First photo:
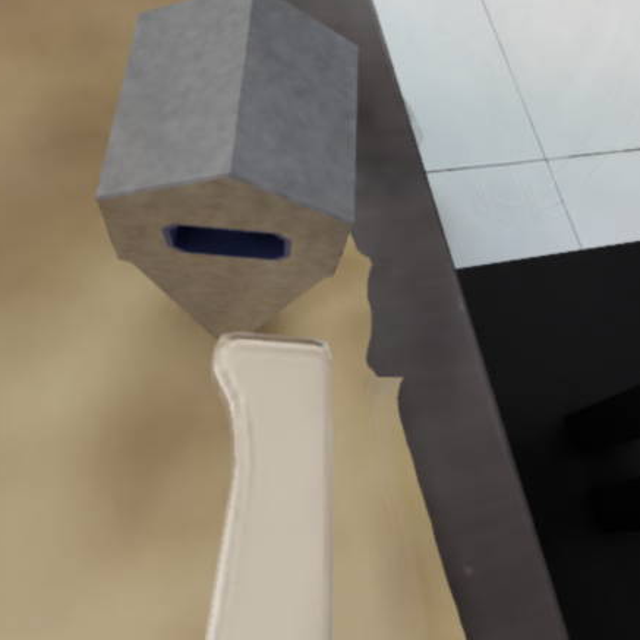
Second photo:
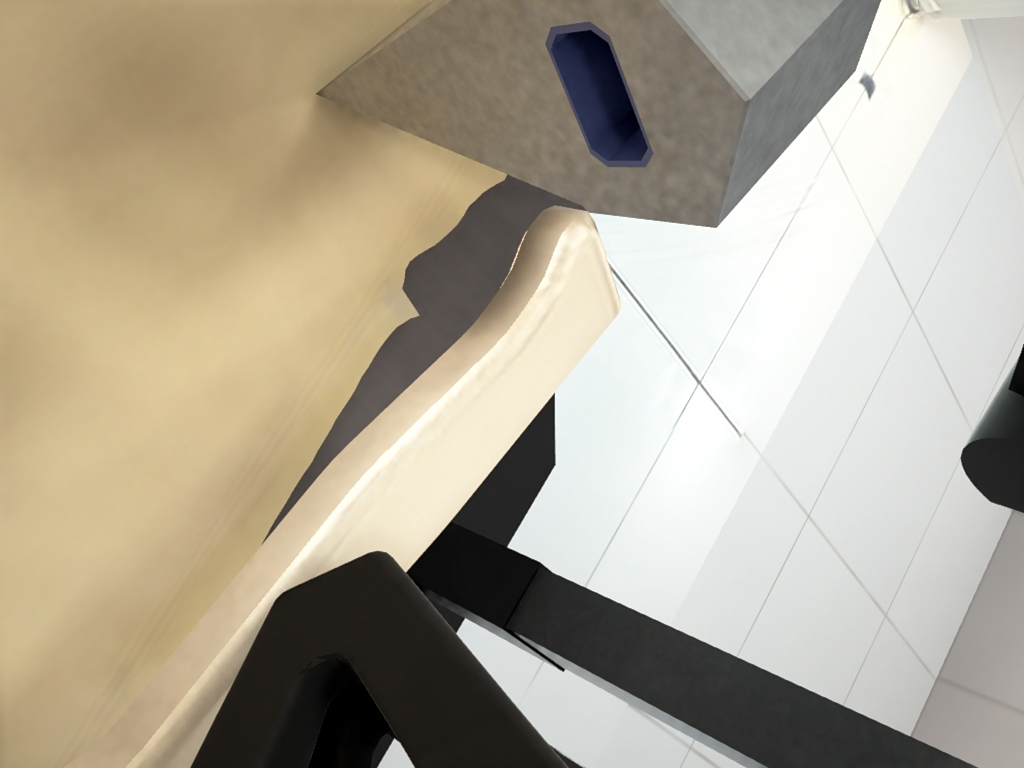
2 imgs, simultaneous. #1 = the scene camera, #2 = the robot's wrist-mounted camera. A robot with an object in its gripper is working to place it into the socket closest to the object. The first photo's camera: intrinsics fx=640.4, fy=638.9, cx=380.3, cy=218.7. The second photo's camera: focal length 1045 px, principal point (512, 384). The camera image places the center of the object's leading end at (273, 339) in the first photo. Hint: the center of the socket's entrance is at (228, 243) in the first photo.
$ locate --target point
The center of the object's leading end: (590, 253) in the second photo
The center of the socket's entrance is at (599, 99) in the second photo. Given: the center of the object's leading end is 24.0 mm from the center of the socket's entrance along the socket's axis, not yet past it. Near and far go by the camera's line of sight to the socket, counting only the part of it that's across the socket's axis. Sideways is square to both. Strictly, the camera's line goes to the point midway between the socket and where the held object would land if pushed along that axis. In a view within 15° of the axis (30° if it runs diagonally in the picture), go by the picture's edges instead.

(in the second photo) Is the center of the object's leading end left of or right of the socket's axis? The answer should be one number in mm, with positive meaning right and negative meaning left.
+15.6
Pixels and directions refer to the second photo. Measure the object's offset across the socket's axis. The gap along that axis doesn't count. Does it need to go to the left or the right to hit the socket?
left
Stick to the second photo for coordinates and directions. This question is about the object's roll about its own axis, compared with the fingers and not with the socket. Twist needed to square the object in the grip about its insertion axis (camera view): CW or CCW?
CCW
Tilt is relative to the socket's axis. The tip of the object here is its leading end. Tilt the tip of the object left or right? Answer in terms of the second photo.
Right
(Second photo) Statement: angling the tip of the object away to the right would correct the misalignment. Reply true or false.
true
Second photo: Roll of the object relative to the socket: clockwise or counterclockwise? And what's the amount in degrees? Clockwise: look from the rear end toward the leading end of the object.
9 degrees clockwise
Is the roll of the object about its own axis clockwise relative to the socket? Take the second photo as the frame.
Yes
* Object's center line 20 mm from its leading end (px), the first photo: (267, 457)
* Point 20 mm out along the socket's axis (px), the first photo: (217, 335)
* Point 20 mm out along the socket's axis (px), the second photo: (521, 173)
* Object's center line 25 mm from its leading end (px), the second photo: (487, 371)
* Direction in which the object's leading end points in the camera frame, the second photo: [0.60, -0.70, 0.40]
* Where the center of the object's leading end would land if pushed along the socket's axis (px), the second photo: (681, 158)
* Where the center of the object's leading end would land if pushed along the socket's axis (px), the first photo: (283, 221)
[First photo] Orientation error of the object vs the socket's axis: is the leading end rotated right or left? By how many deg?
1 degree left
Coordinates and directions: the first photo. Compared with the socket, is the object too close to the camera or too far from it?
Too close
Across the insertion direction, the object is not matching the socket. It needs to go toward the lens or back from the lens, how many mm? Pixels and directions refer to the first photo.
Back from the lens, 12.5 mm.
